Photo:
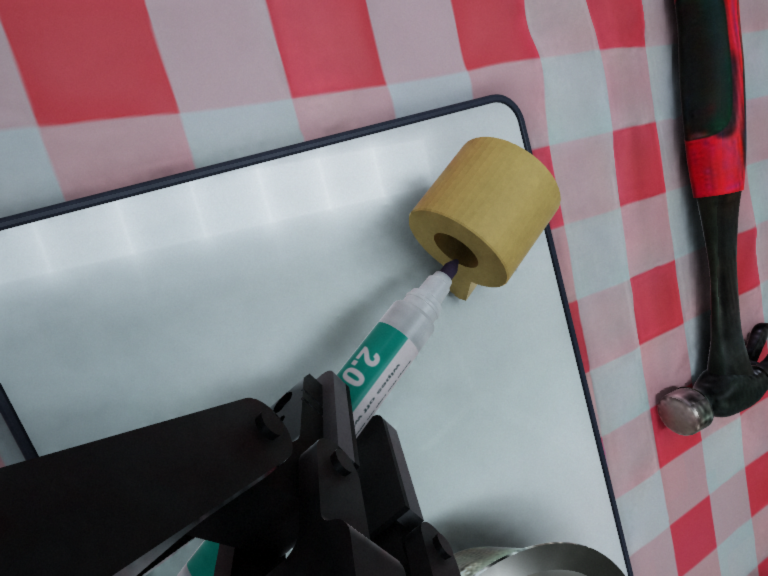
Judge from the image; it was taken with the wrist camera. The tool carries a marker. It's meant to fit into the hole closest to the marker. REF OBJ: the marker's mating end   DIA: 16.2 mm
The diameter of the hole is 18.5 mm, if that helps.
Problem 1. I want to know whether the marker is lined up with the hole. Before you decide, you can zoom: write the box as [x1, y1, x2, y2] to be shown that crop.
[280, 200, 490, 410]
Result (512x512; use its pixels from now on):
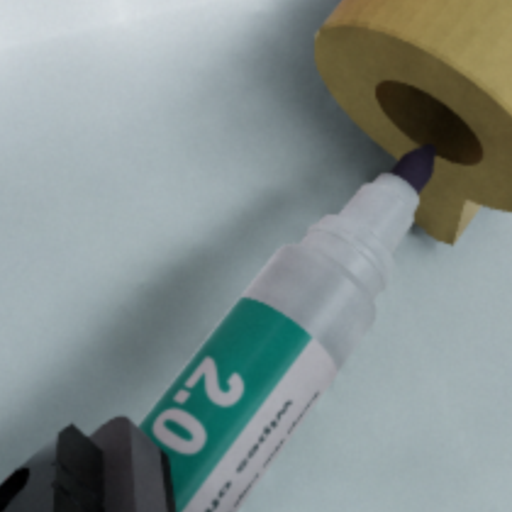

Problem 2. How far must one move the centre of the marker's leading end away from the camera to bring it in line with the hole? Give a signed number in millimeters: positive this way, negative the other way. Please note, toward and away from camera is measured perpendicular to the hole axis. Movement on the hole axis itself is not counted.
-0.2

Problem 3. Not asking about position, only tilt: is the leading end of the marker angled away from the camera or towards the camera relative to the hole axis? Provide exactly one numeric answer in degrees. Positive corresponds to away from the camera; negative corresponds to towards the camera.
9

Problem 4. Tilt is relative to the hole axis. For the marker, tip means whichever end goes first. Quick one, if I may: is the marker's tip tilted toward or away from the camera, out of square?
Away

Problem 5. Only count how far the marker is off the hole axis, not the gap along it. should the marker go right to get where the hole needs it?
no

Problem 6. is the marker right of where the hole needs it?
yes

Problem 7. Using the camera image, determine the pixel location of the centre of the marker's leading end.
[432, 146]

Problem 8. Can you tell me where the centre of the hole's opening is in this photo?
[428, 123]

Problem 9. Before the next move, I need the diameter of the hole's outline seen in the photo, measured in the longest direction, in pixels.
128 px

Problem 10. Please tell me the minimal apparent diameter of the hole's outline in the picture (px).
48 px

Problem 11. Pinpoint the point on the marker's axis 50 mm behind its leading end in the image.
[221, 422]

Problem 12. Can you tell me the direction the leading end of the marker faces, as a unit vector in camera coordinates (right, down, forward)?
[0.59, -0.72, 0.36]

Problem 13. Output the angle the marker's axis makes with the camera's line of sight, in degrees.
60°

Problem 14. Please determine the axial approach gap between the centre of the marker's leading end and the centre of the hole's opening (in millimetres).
2.4 mm

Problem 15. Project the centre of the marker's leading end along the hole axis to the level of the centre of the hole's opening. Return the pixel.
[441, 133]
